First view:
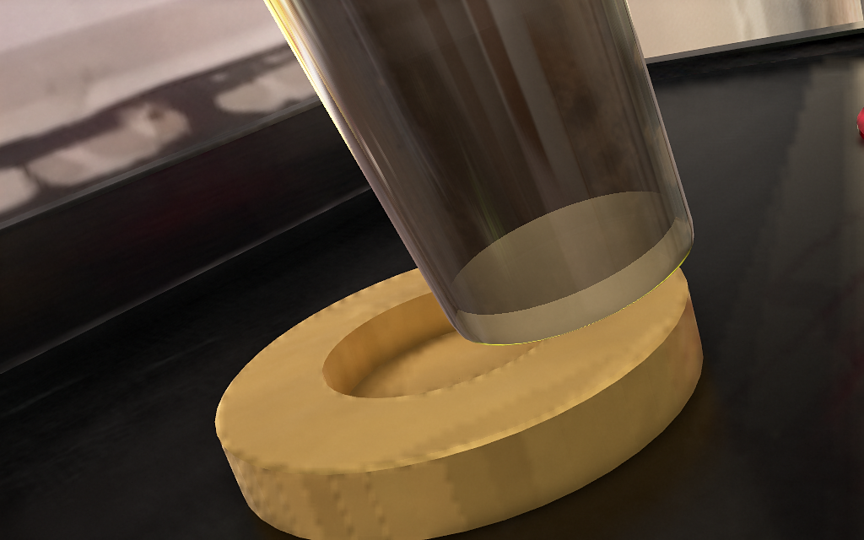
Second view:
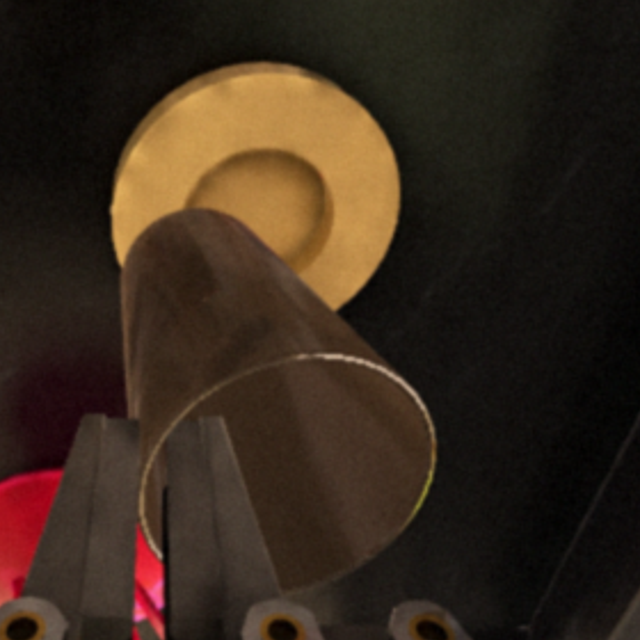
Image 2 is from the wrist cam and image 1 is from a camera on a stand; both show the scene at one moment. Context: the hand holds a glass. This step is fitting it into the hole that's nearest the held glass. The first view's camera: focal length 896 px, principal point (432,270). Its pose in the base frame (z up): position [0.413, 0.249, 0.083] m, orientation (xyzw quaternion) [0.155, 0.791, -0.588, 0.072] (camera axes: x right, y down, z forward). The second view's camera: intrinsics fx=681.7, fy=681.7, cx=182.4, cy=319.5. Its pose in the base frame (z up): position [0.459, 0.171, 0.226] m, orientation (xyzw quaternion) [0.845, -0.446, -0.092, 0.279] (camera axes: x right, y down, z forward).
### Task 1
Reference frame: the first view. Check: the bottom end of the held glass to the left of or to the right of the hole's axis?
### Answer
right
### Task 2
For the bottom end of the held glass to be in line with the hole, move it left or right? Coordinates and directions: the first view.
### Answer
left
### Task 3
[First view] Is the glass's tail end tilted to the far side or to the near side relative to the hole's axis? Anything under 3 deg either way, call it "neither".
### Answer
neither
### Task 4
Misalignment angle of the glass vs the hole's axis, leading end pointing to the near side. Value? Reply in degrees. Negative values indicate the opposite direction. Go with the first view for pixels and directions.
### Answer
-1
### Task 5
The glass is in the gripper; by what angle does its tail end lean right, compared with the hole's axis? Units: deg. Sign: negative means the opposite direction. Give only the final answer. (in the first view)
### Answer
-8
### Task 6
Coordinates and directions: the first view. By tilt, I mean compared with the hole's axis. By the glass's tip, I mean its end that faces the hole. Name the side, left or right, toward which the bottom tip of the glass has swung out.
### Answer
right
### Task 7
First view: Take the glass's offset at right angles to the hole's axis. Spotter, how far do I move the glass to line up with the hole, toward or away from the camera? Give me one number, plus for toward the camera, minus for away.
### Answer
-4.5 mm
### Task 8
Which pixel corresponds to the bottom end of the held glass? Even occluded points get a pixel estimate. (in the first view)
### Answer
(571,278)
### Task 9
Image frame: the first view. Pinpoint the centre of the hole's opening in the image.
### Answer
(443,331)
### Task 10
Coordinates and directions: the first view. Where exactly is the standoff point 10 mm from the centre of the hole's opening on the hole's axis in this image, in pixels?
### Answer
(429,288)
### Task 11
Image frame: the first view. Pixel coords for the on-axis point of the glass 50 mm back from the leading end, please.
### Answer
(471,47)
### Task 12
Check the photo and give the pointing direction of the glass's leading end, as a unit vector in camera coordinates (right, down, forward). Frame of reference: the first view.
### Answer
[0.42, 0.85, 0.31]
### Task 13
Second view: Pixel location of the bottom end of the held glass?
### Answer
(193,276)
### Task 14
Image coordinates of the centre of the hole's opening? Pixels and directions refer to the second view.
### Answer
(257,223)
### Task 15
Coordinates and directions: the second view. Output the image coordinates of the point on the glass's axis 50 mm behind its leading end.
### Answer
(224,345)
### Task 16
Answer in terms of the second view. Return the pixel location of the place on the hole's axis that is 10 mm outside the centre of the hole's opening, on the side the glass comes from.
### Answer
(263,236)
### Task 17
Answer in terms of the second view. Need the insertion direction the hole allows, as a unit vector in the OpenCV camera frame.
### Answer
[-0.09, -0.55, 0.83]
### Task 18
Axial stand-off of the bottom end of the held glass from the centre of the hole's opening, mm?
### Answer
4.8 mm
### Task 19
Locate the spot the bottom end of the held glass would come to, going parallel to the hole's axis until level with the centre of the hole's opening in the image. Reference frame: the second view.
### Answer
(191,269)
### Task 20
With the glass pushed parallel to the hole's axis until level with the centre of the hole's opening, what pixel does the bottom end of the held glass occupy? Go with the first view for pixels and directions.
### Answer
(577,300)
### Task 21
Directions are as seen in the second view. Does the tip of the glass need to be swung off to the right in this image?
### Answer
Yes.
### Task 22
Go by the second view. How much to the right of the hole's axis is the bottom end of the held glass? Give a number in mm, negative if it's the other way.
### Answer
-26.9
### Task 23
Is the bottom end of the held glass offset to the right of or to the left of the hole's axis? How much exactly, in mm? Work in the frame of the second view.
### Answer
left, 26.9 mm
